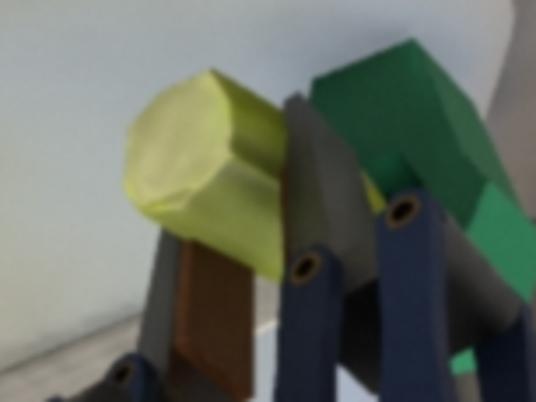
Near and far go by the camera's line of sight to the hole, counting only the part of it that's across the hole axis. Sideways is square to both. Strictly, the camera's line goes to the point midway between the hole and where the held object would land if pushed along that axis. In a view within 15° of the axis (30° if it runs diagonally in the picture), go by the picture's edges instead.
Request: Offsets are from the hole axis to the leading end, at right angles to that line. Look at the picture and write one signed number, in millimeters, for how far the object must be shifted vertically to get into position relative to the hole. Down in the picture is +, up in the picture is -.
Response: -8 mm

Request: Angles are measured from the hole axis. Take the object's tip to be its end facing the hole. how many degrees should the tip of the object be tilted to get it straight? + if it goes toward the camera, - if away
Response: +6°

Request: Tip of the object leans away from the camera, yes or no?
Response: Yes

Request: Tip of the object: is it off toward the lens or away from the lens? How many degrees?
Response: Away from the lens, 6°

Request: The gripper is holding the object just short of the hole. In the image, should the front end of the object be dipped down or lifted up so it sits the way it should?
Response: down
